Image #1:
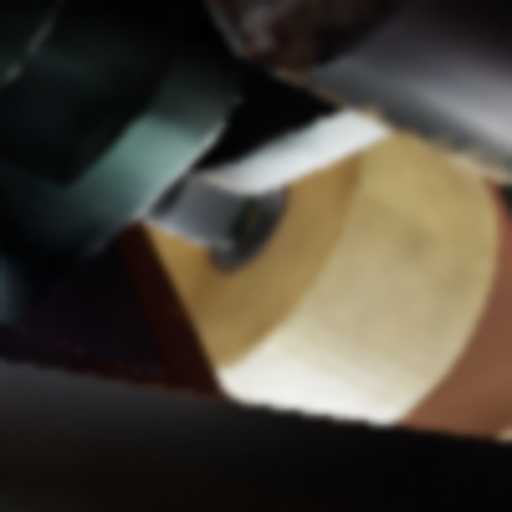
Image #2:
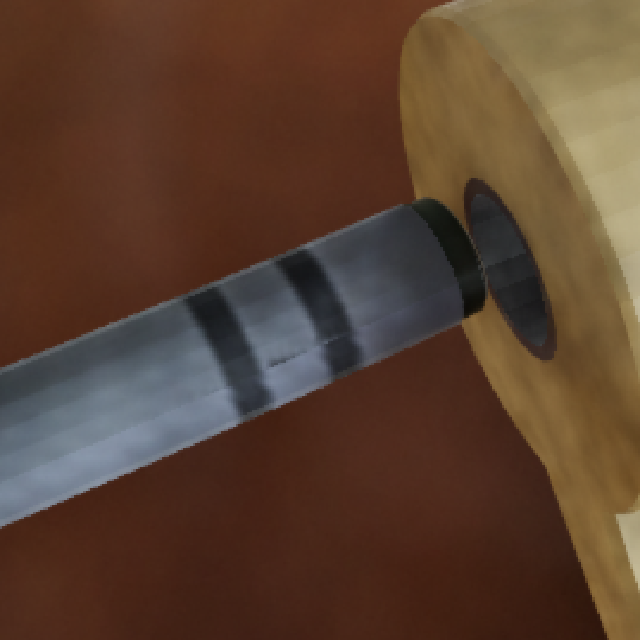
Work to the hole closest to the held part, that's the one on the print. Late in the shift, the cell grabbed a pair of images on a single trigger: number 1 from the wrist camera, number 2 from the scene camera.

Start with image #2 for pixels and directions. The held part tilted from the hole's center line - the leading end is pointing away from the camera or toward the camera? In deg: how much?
Away, 5°
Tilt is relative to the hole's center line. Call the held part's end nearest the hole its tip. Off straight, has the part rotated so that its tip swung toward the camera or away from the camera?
Away from the camera
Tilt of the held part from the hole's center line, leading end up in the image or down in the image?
Up
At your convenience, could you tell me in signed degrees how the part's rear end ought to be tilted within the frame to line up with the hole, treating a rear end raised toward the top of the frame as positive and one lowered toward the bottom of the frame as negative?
+3°
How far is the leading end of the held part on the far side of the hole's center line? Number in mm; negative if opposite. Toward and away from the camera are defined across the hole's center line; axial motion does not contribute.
-2
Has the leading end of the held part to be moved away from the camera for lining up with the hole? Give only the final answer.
Yes
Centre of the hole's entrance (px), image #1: [247, 220]
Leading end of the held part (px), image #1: [237, 216]
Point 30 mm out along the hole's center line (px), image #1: [5, 82]
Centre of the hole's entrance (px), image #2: [507, 270]
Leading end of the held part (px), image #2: [458, 251]
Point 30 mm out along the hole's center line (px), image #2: [38, 445]
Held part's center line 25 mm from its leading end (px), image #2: [64, 421]
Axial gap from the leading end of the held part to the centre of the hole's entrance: 3 mm
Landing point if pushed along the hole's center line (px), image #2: [503, 234]
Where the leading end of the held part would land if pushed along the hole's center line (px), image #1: [259, 228]
